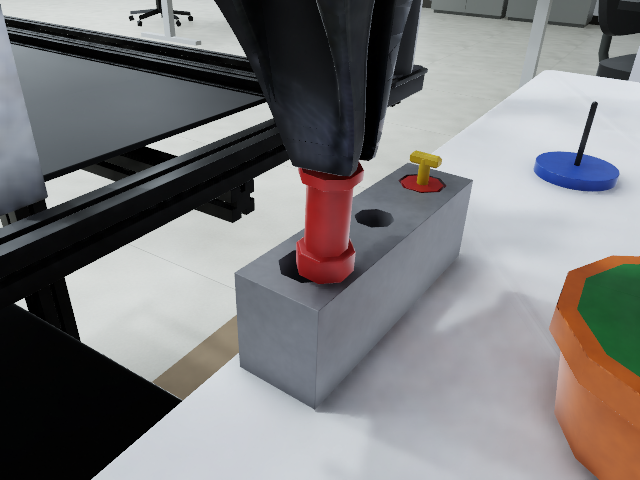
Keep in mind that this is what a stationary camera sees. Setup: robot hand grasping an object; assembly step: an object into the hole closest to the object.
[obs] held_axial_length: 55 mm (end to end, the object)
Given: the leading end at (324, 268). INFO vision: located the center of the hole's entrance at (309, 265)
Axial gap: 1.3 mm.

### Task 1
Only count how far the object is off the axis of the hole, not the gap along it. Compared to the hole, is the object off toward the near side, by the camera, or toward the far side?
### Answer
Toward the near side, 3.7 mm.
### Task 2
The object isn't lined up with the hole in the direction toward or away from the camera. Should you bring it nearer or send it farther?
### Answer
Farther
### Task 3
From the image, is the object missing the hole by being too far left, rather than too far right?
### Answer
No
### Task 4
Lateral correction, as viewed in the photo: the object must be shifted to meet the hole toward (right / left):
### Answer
Left
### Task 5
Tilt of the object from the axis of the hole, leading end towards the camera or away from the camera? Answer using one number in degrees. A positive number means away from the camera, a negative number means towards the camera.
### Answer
+5
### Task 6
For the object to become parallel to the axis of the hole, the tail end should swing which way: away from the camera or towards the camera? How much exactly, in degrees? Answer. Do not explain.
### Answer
away, 5 degrees
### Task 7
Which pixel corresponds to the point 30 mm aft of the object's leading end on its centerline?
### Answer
(329, 193)
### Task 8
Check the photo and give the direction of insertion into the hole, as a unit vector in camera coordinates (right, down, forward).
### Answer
[-0.03, 0.86, 0.50]
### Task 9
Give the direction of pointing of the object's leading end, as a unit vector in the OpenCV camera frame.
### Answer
[-0.05, 0.82, 0.57]
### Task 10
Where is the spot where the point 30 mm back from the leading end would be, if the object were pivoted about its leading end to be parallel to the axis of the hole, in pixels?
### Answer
(327, 189)
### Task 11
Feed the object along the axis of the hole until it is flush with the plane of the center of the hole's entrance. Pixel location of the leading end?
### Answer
(324, 271)
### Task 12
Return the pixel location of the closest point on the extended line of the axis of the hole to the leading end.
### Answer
(309, 261)
